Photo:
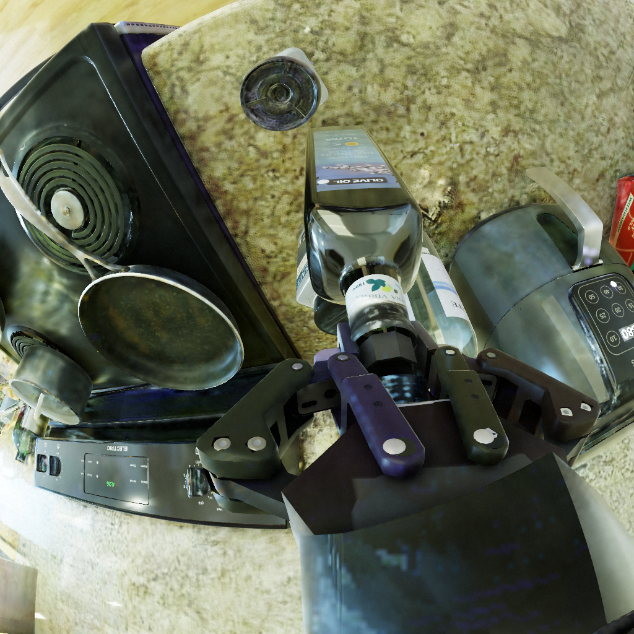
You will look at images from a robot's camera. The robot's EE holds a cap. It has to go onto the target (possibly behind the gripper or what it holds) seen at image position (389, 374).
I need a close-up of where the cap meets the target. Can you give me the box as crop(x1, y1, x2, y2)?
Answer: crop(320, 290, 450, 420)
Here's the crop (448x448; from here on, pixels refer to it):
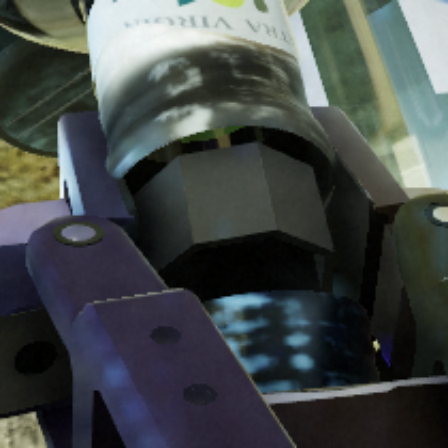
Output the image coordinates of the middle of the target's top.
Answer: (240, 290)
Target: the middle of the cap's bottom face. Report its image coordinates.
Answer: (247, 338)
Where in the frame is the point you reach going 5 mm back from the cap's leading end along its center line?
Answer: (252, 374)
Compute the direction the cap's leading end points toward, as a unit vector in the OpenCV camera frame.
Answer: [-0.02, -0.84, 0.55]
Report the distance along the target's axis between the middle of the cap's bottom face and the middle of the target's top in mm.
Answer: 5 mm
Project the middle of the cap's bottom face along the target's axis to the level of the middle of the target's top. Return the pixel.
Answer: (241, 303)
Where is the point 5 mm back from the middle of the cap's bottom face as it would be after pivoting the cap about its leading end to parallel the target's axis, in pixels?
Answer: (253, 371)
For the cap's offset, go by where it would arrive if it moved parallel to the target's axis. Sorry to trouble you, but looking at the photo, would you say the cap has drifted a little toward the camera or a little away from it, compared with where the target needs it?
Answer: away
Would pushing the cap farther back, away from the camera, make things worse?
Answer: Yes
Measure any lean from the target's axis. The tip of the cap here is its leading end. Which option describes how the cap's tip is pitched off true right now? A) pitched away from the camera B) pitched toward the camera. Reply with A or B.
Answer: B
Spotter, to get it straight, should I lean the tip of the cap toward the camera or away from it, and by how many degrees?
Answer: Away from the camera, 10°
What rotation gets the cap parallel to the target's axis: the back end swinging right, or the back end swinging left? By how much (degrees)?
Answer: 3° right
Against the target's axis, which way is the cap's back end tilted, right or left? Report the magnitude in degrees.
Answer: 3° left
